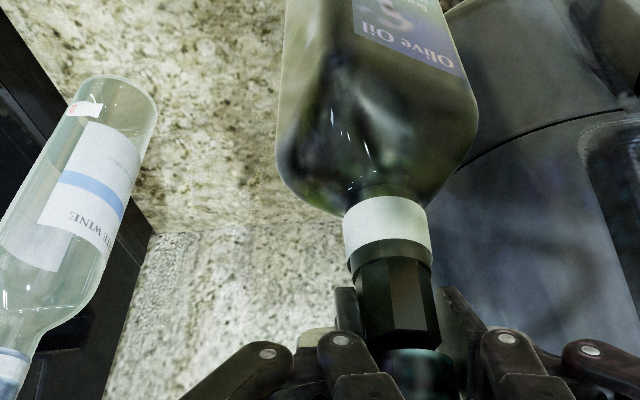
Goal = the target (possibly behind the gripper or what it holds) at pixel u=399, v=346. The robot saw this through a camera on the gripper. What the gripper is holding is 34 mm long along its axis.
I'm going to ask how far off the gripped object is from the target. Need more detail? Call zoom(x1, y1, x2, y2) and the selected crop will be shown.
zoom(300, 220, 480, 400)
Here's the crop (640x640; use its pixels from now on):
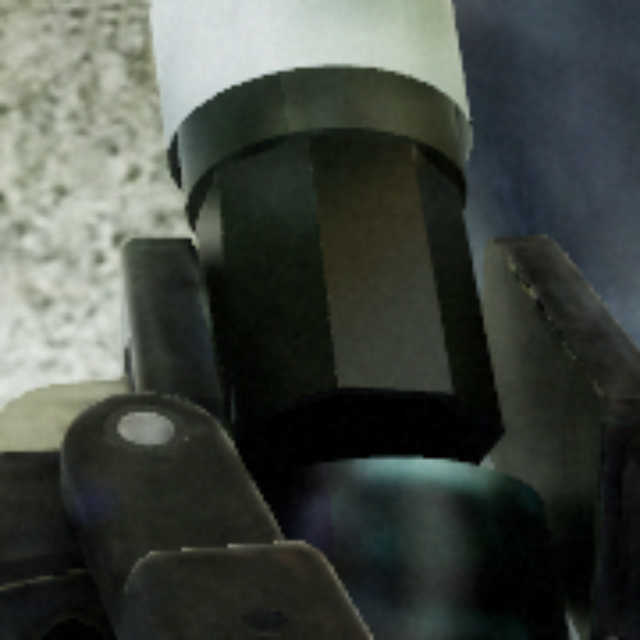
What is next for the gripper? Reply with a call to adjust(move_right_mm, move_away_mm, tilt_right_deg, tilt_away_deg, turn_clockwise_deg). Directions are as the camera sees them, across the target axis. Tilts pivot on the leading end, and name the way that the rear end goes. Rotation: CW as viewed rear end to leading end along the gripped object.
adjust(-0.5, -5.6, 0, -1, 0)
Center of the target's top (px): [354, 449]
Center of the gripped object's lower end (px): [369, 524]
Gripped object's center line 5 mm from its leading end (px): [376, 581]
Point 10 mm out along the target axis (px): [368, 563]
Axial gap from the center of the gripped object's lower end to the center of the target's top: 4.6 mm
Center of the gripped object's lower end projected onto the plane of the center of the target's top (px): [363, 474]
